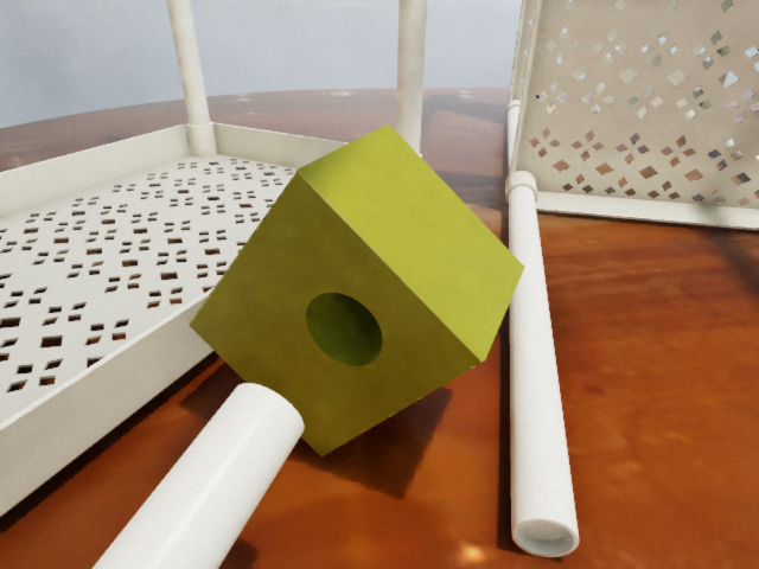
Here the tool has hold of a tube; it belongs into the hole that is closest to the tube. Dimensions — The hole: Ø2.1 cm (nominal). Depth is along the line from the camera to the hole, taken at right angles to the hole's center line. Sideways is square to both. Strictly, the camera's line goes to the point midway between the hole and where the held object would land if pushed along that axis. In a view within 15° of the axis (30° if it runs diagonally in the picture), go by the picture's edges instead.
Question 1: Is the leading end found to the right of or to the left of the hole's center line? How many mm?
0 mm
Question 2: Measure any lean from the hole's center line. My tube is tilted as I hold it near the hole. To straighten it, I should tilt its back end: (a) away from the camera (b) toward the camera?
b
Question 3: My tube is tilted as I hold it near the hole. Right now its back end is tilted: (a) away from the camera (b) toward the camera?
a
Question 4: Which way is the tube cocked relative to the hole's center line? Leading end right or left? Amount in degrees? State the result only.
6° left
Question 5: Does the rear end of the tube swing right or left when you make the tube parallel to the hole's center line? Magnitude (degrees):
6° left
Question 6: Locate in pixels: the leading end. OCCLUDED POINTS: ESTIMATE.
[270, 409]
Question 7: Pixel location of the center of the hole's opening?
[343, 330]
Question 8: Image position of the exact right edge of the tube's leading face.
[302, 432]
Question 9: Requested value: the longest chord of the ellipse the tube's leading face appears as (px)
80
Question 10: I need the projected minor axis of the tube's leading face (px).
34
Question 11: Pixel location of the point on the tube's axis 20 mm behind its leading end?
[203, 503]
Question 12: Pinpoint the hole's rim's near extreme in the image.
[364, 306]
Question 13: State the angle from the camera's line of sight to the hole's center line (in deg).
46
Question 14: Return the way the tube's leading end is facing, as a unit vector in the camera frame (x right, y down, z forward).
[0.40, -0.61, 0.68]
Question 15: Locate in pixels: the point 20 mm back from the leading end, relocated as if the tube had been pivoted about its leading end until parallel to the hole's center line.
[197, 490]
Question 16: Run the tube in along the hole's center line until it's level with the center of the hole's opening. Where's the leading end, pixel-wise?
[341, 329]
